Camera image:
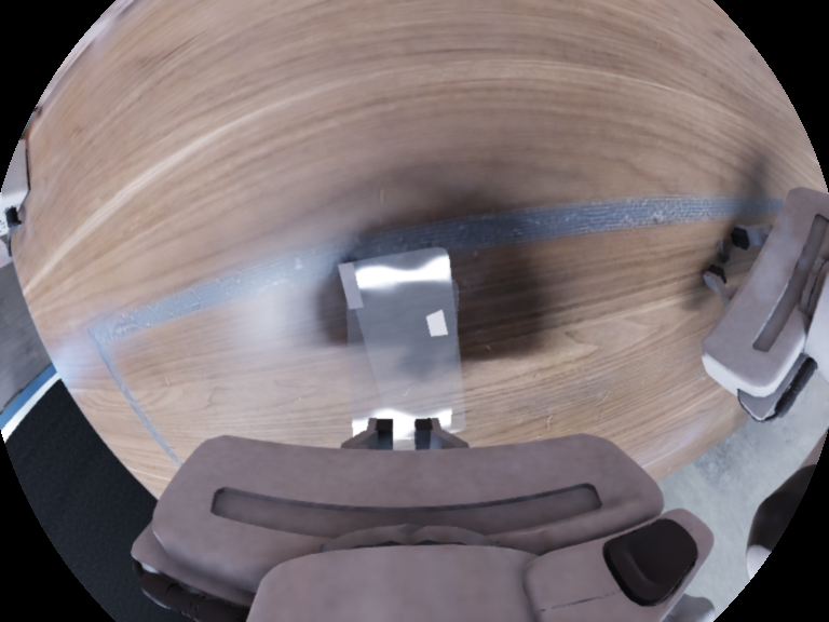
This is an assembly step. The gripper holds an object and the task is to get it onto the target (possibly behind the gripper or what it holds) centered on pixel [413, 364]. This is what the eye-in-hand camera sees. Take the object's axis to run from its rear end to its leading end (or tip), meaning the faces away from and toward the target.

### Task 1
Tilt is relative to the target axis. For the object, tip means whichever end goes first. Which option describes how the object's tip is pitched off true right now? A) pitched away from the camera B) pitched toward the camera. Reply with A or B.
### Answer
A
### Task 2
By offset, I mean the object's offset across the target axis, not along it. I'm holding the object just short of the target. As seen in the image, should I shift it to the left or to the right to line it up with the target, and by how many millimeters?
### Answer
To the right, 8 mm
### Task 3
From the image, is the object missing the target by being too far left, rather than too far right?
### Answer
Yes
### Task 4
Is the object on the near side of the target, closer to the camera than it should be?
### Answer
No
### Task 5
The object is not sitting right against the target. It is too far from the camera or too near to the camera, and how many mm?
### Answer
Too far from the camera, by 7 mm.
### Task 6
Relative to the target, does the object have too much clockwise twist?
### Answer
Yes.
